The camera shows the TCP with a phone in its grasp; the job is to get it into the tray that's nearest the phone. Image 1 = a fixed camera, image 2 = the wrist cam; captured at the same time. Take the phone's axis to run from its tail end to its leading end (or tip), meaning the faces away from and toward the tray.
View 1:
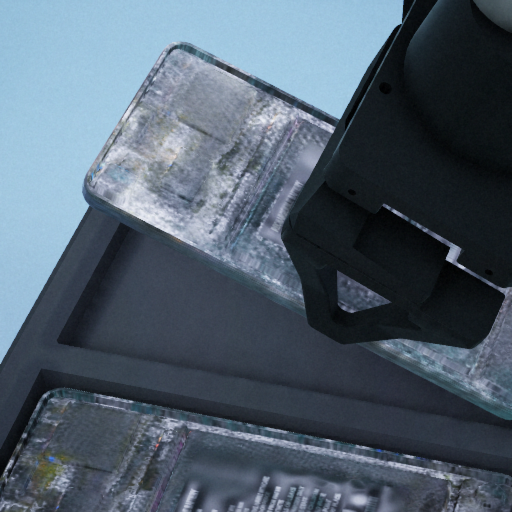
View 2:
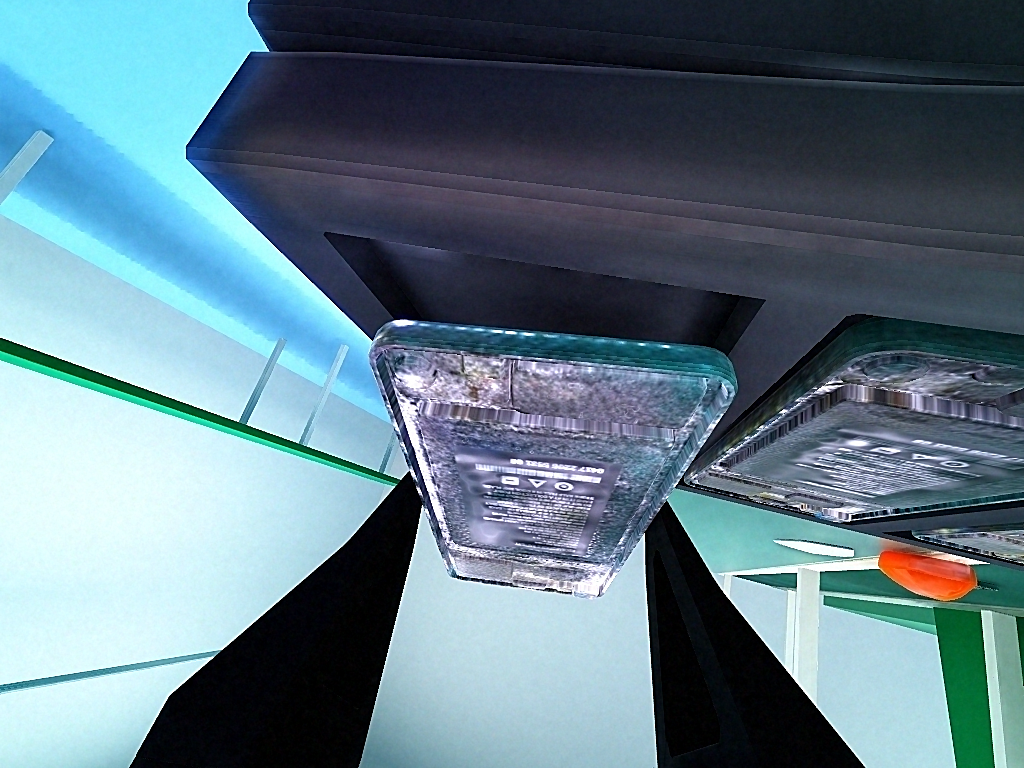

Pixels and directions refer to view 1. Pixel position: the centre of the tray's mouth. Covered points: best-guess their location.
(338, 304)
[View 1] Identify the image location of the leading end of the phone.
(338, 230)
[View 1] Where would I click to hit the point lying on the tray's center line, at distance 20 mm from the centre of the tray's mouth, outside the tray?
(337, 264)
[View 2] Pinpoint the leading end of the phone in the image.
(533, 503)
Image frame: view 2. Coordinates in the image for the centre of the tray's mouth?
(556, 407)
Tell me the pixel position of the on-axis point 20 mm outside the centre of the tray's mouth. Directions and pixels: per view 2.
(543, 459)
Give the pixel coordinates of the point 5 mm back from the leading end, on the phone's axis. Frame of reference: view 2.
(531, 517)
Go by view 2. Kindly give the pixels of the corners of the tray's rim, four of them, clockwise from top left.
(322, 231), (778, 280), (645, 474), (497, 441)
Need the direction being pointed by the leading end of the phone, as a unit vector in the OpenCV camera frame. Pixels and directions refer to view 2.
[0.12, -0.76, 0.63]
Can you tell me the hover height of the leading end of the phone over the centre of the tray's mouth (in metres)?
0.0362
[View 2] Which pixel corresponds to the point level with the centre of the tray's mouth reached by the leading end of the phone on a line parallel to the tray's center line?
(556, 407)
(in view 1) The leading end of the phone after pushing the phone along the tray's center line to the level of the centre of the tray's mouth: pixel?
(339, 304)
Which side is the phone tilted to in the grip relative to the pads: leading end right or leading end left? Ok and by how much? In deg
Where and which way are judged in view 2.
0 degrees
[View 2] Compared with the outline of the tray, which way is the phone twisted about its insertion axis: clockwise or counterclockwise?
It's twisted clockwise.
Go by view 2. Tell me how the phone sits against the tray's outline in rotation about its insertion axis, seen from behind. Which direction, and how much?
Clockwise, 6 degrees
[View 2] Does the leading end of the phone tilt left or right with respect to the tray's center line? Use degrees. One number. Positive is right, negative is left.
-7
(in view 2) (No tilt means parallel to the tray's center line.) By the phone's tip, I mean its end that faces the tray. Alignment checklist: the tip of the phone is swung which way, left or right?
left
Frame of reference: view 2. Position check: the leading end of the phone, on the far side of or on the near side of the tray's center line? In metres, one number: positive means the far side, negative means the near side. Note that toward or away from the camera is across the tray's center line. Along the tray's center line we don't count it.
-0.0004
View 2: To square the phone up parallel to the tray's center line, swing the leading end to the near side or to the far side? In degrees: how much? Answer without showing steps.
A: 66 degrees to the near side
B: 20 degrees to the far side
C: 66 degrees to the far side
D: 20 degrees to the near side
D
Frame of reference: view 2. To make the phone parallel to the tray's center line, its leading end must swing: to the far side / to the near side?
Near side
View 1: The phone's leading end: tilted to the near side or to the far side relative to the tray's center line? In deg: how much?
15 degrees to the far side
